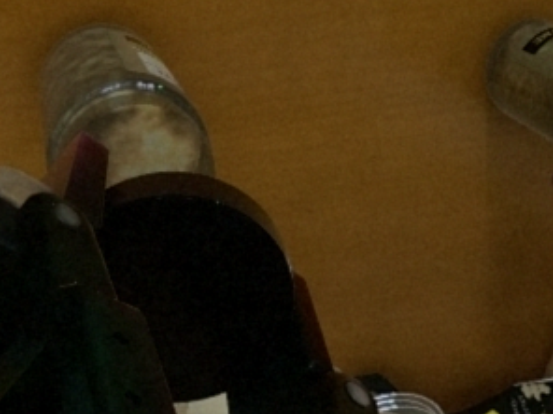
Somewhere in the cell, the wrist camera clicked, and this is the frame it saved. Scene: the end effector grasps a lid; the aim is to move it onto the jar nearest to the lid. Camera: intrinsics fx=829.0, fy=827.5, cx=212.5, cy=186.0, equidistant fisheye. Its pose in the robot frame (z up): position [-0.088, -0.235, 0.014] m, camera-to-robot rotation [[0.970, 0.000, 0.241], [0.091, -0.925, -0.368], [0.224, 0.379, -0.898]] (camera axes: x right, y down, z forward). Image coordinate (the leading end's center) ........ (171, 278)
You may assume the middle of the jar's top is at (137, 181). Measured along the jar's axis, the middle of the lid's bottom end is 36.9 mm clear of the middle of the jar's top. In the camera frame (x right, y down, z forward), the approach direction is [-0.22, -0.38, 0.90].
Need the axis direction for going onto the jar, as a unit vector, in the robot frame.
[0.00, 0.00, -1.00]
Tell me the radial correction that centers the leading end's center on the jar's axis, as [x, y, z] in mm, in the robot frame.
[-1.4, 4.5, 0.0]
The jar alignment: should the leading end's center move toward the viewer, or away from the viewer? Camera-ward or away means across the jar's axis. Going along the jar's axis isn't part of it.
toward
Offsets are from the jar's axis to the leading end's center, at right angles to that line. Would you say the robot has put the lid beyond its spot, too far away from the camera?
Yes
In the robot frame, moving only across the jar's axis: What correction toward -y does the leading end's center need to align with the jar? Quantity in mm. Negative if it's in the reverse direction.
-5
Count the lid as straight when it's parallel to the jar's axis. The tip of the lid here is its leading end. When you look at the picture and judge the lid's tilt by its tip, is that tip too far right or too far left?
The tip is too far right.
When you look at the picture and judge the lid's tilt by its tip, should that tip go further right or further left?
The tip should go further left.
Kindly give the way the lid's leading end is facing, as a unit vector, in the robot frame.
[0.16, 0.03, -0.99]
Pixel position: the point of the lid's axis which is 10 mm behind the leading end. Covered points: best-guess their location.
(172, 306)
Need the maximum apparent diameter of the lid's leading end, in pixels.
234
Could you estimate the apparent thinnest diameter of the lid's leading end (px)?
202
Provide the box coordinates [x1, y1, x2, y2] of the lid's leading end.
[54, 169, 288, 373]
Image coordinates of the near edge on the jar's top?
(110, 109)
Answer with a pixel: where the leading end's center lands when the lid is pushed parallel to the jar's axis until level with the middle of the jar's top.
(142, 200)
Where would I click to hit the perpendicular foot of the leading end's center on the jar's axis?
(166, 256)
